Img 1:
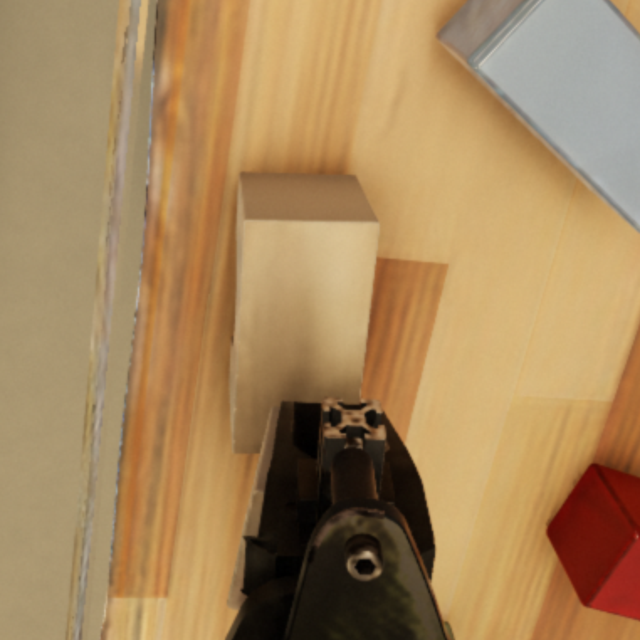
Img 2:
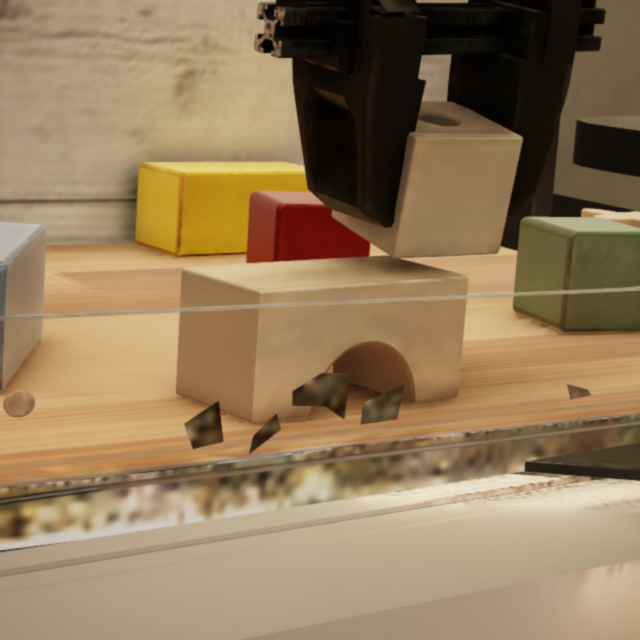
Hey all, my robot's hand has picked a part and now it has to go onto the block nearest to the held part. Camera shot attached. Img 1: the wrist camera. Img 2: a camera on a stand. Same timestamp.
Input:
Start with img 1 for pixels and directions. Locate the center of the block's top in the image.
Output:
[303, 344]

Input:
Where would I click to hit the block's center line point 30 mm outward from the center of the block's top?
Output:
[321, 432]

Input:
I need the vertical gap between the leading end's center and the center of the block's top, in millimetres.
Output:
6.0

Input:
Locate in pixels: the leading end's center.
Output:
[320, 471]

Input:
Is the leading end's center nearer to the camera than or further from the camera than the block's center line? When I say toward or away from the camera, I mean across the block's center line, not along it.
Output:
Further

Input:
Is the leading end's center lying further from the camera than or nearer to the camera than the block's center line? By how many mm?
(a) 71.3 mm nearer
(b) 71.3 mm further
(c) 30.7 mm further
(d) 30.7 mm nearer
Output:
c

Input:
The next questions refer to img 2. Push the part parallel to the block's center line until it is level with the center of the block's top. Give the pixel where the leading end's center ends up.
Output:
[412, 260]

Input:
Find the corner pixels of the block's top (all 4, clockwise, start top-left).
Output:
[179, 266], [387, 254], [472, 275], [260, 290]

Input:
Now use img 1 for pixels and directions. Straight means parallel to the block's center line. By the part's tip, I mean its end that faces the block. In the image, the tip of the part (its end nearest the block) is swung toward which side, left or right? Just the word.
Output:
right

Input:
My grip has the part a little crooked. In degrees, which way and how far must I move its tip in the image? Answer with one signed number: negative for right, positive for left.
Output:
10°

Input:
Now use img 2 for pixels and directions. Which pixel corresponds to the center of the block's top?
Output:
[328, 271]

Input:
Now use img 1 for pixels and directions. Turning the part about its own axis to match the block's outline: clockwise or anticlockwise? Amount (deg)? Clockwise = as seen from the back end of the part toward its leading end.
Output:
8° anticlockwise

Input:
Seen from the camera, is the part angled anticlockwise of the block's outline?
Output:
No

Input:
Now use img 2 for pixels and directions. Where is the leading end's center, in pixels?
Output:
[414, 236]

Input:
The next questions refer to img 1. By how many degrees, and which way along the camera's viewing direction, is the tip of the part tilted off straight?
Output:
5° away from the camera

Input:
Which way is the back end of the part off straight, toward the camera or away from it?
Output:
Toward the camera, by 5°.

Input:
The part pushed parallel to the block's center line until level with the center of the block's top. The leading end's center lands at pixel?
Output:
[316, 453]

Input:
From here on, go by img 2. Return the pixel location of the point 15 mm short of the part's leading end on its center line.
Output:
[425, 175]

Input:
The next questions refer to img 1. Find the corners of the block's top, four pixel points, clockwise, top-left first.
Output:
[243, 219], [381, 222], [355, 453], [231, 457]

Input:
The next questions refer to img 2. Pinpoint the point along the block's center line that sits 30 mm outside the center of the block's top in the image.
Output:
[338, 137]

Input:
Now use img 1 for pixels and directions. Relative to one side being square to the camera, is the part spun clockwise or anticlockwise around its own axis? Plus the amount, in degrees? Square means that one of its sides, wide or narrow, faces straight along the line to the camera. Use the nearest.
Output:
9° clockwise
